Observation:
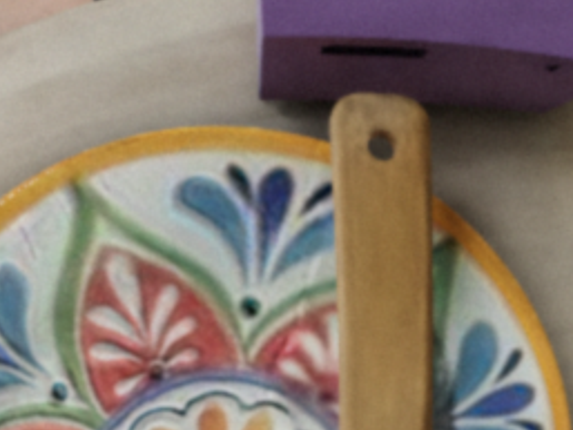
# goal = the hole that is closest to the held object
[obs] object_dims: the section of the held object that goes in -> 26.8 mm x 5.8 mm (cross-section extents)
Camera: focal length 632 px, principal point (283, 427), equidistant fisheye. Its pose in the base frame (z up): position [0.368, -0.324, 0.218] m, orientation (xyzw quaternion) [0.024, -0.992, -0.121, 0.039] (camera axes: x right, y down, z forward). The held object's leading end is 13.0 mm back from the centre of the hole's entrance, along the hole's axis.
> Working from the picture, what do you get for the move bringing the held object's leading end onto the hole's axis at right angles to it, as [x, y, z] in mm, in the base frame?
[1.0, 0.1, 2.5]
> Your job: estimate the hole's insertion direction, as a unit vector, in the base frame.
[0.09, -1.00, 0.00]
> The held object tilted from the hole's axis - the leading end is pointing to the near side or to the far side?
far side
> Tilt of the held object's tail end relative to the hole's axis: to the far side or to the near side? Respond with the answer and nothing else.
near side
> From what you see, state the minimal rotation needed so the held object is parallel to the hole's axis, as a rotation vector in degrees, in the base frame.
[-8, -1, 3]
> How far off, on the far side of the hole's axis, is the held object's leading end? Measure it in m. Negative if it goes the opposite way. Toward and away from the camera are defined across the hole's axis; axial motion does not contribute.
0.003
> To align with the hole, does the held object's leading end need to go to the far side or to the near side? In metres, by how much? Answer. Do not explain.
0.003 m to the near side
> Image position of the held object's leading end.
(378, 97)
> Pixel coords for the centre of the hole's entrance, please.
(374, 51)
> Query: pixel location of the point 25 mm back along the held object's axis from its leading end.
(381, 183)
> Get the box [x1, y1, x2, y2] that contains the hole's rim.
[319, 45, 429, 58]
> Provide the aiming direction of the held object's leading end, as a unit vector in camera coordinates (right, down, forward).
[0.00, -0.99, -0.10]
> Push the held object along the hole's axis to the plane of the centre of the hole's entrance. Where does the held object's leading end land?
(376, 54)
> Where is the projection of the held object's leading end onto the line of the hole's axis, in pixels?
(376, 95)
